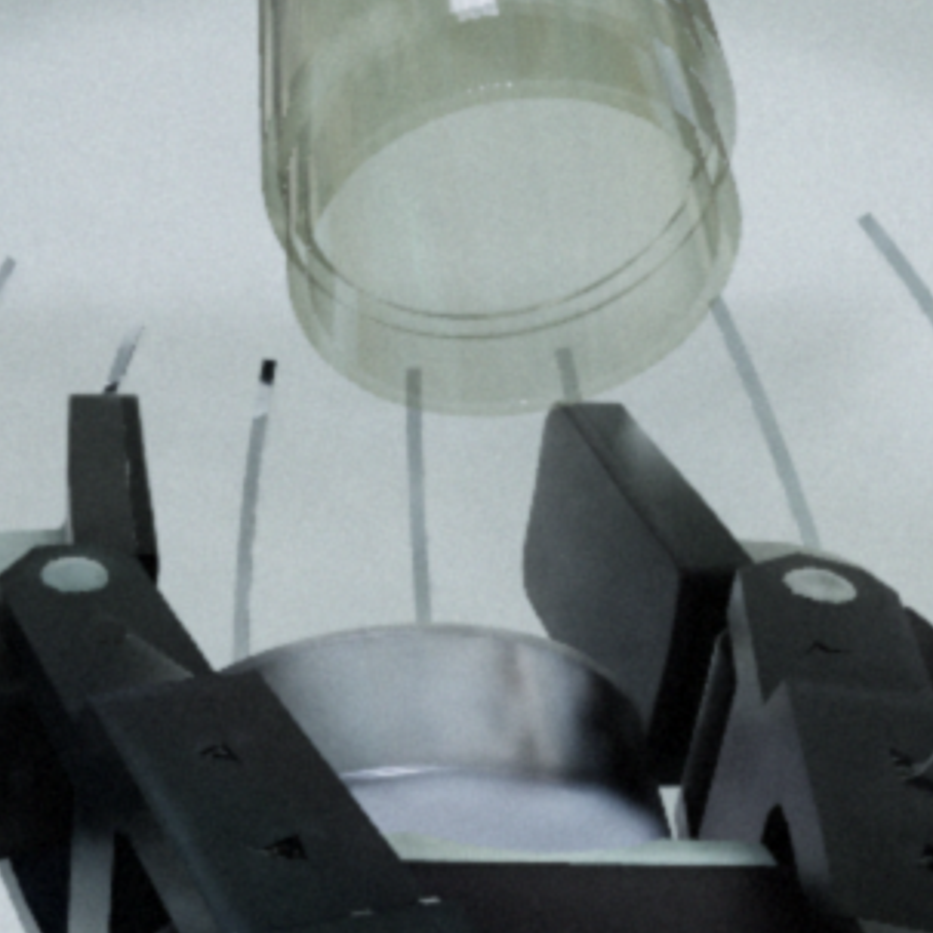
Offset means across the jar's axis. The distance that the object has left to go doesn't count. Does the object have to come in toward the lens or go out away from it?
in
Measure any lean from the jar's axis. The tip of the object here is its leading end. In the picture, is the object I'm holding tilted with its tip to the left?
Yes
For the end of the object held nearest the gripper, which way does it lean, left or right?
right
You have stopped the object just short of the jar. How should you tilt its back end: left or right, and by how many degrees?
Left, 5°
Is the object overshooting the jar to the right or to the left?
left
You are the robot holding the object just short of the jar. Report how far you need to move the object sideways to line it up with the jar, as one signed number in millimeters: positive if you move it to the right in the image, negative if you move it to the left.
+15 mm
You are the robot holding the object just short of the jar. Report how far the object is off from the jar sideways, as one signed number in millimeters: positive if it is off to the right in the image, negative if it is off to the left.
-15 mm
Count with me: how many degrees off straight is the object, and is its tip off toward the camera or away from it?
3 degrees, toward the camera.
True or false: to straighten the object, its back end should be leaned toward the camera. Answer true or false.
true
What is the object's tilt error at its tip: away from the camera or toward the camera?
The tip is off by 3° toward the camera.
